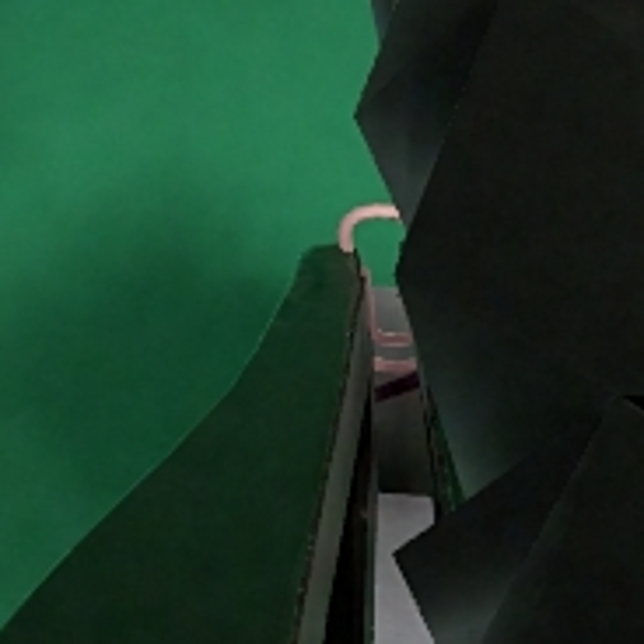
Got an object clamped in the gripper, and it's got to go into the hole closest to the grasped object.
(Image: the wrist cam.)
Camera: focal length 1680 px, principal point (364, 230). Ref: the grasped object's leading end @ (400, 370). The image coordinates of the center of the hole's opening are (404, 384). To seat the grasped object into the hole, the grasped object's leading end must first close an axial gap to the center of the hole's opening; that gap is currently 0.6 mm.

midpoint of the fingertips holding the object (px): (392, 284)

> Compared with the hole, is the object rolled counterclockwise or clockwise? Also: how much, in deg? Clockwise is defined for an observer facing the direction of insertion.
clockwise, 14 degrees

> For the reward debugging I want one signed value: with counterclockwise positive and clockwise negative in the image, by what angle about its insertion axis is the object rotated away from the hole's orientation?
-14°
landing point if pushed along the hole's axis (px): (401, 373)
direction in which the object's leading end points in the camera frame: [0.07, 0.58, 0.81]

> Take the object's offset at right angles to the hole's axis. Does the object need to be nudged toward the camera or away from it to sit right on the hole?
Toward it

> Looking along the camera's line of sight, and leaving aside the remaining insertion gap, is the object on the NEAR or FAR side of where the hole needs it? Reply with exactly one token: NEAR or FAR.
FAR

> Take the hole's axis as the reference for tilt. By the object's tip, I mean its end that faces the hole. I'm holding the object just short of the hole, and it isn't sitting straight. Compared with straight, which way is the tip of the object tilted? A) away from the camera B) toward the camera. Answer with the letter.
A

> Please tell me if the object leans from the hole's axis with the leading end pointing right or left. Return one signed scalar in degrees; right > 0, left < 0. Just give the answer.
-8

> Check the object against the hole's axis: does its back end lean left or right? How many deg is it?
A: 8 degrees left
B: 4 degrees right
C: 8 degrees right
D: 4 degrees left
C

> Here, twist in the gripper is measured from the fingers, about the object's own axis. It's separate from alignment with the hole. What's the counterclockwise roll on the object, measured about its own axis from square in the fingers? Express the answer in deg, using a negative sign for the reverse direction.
-1
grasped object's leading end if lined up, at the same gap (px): (403, 380)
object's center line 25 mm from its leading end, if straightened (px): (327, 191)
